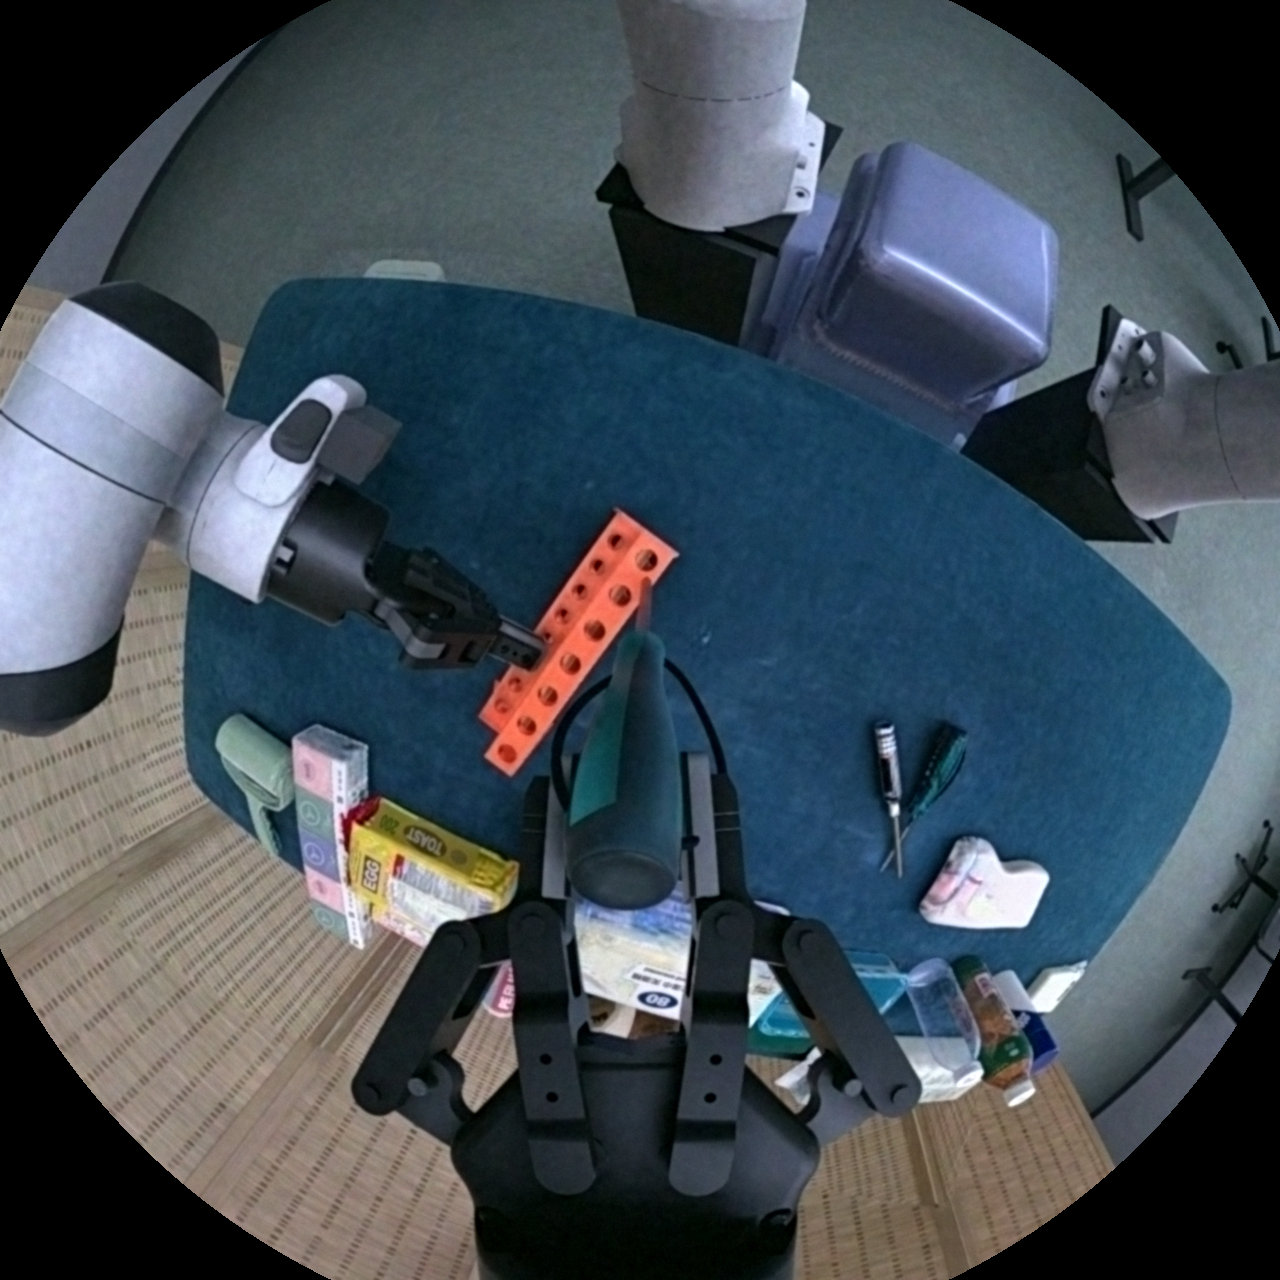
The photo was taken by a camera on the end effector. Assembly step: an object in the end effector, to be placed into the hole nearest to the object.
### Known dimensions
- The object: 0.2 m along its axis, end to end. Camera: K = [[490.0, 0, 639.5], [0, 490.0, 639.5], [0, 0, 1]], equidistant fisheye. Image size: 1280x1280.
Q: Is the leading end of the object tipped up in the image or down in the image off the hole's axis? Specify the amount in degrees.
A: up, 14°
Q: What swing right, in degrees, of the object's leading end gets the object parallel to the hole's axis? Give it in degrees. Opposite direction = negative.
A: 4
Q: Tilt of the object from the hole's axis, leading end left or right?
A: left
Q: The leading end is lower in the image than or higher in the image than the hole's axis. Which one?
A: lower
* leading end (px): [646, 577]
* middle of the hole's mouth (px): [646, 560]
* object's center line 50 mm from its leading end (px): [644, 610]
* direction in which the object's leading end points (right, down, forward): [0.04, -0.41, 0.91]
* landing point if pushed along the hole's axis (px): [647, 577]
